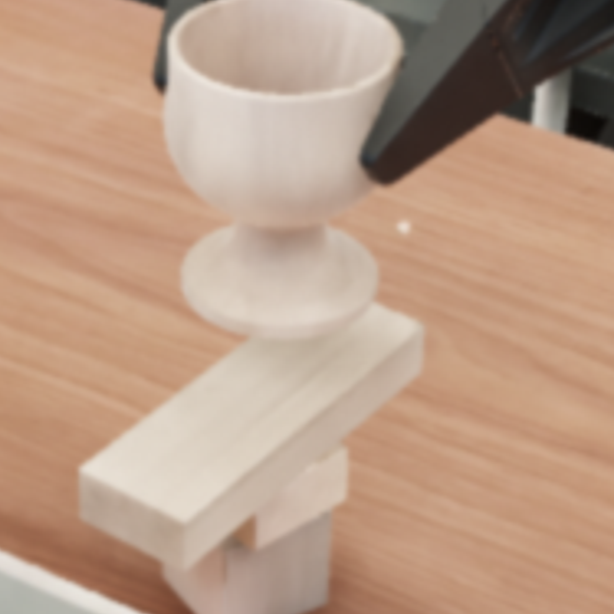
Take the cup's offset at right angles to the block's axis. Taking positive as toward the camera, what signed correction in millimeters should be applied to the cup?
-4.4 mm
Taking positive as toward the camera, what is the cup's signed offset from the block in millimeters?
+4.4 mm
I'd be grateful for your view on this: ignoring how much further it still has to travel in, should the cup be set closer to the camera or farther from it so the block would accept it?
farther
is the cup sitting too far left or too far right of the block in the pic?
too far right
